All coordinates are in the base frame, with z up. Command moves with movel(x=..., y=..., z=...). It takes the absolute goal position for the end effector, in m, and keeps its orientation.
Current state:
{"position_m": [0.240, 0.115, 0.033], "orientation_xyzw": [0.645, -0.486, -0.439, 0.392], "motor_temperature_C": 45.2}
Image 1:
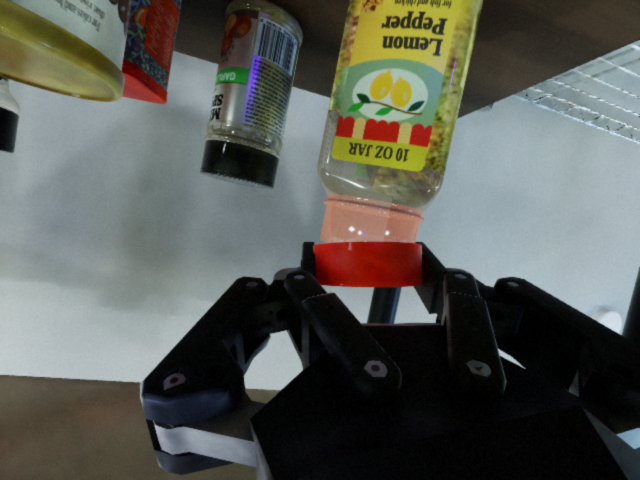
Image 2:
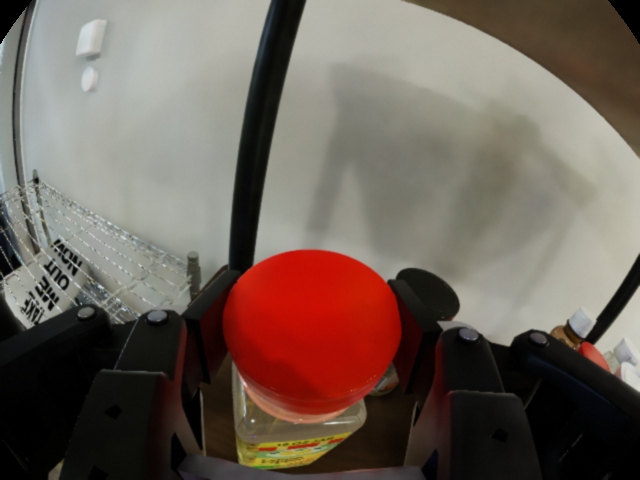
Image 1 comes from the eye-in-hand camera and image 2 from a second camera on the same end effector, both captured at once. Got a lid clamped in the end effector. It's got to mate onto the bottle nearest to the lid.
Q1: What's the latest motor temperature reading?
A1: 45.2 C
